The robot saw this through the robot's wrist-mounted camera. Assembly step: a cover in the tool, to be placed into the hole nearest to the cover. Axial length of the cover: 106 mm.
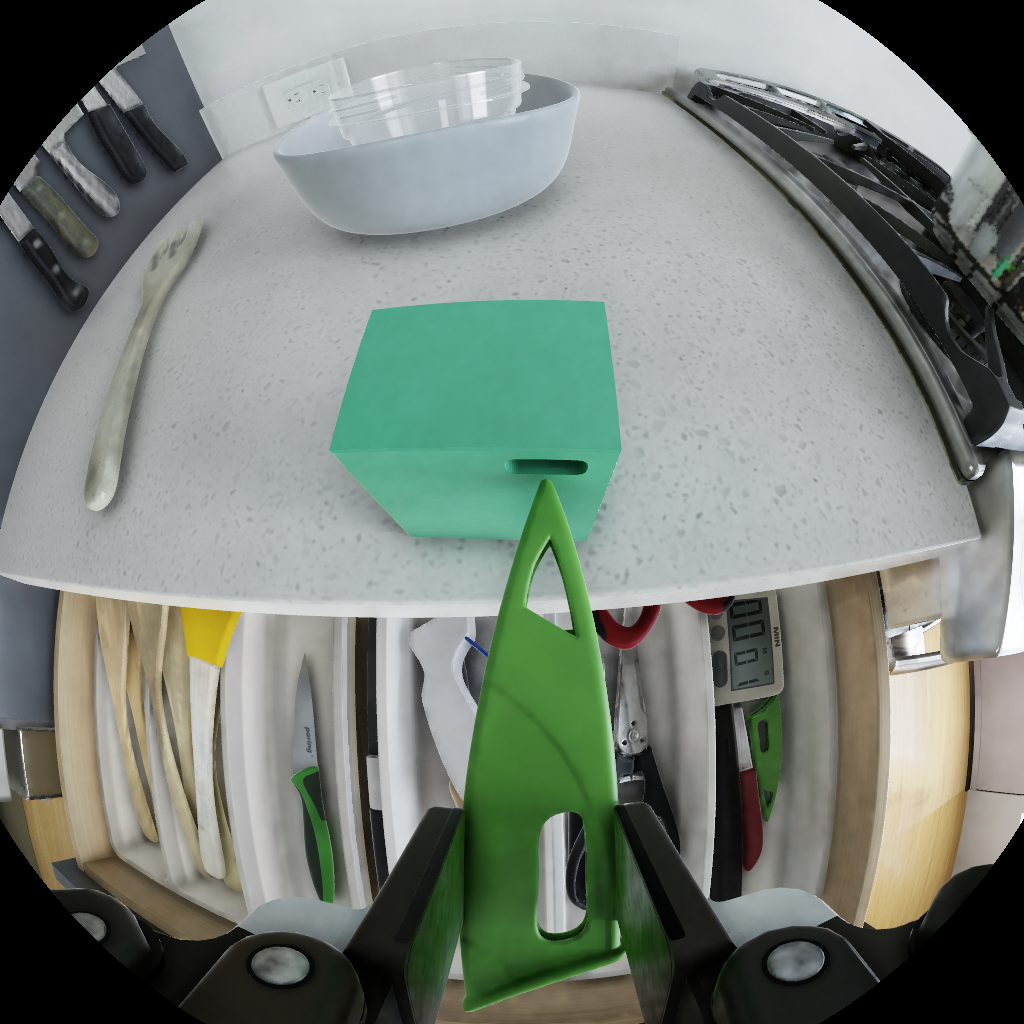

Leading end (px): (546, 484)
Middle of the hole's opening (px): (546, 467)
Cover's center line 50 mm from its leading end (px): (536, 753)
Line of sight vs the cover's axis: 60°
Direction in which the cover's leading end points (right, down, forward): [0.06, -0.90, 0.44]
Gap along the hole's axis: 1.3 mm
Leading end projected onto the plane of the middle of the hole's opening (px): (546, 478)
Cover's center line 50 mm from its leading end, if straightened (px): (538, 748)
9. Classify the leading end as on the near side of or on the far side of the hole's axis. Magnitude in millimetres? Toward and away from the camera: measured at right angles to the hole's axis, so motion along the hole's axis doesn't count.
Far side, 5.0 mm
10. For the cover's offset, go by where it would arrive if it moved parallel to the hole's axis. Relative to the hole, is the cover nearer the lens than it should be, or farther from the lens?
Farther
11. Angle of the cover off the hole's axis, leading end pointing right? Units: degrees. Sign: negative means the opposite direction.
0
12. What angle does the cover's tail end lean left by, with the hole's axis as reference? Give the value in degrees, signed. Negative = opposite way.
0
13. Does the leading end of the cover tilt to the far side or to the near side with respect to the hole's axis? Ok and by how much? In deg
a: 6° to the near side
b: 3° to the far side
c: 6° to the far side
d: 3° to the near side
c
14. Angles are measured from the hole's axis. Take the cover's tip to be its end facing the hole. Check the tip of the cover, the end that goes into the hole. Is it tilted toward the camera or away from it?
Away from it
